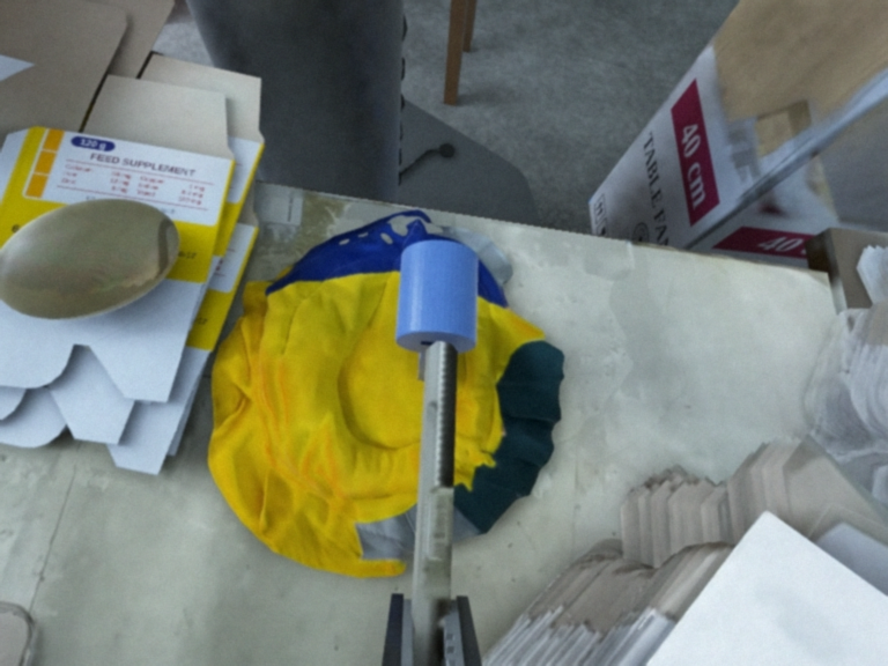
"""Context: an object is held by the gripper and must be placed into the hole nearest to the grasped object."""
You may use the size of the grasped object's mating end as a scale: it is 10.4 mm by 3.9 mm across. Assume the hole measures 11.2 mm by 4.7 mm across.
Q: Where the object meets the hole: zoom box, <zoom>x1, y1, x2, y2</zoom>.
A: <zoom>380, 280, 540, 440</zoom>
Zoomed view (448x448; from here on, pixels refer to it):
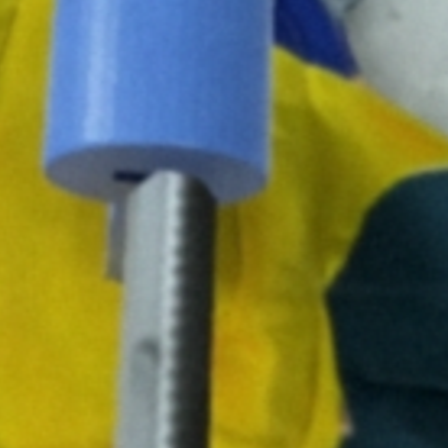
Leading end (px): (173, 178)
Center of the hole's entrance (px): (155, 178)
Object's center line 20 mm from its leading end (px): (166, 332)
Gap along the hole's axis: 2.2 mm
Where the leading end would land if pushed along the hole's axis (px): (174, 161)
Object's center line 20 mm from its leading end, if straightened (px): (166, 336)

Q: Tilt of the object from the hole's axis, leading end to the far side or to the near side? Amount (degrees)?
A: 5 degrees to the far side

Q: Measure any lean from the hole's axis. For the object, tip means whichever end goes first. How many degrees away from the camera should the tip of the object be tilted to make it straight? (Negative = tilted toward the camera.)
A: -5°

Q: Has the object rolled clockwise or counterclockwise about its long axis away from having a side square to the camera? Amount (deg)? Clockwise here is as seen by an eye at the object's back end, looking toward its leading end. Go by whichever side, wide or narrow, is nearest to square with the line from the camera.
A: 20 degrees clockwise

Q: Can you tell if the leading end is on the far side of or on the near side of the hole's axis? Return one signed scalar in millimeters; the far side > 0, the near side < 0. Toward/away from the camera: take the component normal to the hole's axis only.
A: -7.9

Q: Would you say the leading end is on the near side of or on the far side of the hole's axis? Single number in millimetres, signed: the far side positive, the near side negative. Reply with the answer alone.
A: -7.9

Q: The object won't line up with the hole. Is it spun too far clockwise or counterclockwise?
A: It's spun 15° too far clockwise.

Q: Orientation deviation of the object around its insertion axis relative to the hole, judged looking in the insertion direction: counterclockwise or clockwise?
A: clockwise
